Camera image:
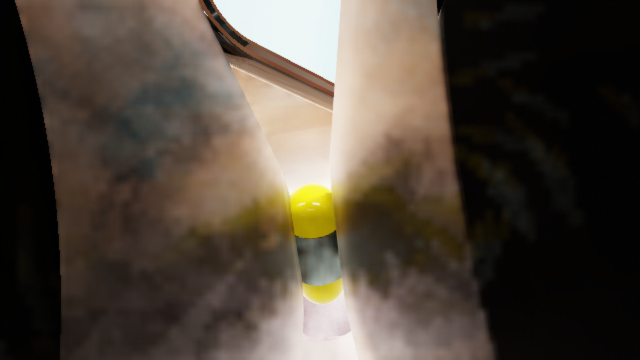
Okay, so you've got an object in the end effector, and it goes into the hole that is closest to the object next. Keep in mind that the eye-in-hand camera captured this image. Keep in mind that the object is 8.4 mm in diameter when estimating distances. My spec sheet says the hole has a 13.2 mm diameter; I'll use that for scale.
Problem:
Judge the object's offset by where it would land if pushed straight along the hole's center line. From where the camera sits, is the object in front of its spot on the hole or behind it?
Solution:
in front
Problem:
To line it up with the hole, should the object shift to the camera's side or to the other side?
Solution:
the other side
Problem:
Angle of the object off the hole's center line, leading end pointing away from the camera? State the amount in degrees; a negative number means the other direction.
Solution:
-1
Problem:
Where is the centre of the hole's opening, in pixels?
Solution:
[327, 311]
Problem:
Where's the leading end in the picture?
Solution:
[324, 298]
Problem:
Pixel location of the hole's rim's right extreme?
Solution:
[364, 306]
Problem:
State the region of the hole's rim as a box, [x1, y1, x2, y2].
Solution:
[291, 286, 364, 338]
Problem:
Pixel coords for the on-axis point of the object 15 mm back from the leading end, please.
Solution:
[314, 224]
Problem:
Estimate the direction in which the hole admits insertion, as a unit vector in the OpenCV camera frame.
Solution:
[0.10, 0.86, 0.50]
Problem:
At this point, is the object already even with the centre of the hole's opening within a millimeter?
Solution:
No
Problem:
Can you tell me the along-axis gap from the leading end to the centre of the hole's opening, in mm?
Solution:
6.1 mm
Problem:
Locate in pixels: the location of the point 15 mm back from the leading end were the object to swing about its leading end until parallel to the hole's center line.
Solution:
[315, 225]
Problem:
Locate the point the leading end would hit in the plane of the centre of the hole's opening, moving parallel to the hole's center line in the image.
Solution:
[327, 324]
